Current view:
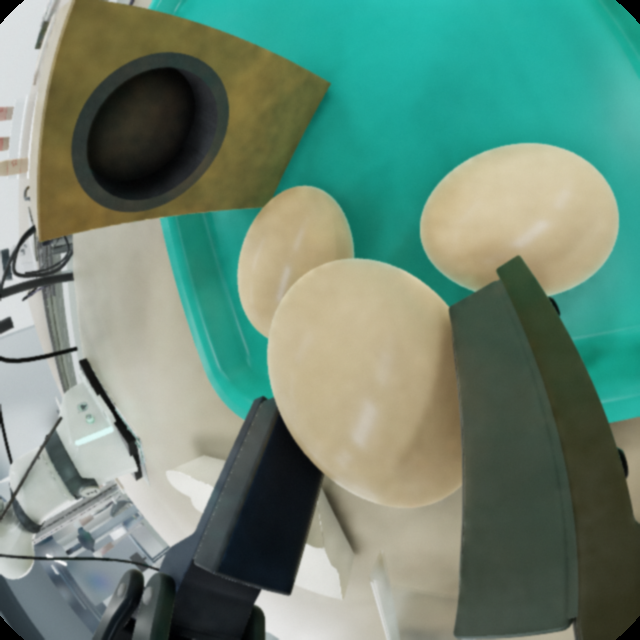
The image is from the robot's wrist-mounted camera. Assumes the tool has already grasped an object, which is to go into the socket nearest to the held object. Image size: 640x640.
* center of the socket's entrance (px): (156, 137)
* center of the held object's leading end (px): (309, 272)
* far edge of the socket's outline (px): (195, 169)
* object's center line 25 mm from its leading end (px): (373, 373)
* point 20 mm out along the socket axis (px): (186, 161)
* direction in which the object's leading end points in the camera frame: [-0.53, -0.84, -0.04]
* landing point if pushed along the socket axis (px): (172, 154)
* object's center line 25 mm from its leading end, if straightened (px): (401, 356)
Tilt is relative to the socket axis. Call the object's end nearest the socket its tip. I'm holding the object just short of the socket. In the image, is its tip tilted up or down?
Up
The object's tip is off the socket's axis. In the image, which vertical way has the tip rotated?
Up
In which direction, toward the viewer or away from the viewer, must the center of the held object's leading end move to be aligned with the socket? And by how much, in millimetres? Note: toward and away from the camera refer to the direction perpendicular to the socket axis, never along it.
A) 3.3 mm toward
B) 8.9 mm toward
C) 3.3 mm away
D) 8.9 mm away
B
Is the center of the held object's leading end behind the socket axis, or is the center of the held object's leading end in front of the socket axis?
behind
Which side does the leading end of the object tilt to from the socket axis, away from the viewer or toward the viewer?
toward
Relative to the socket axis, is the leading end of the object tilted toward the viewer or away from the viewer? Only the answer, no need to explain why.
toward
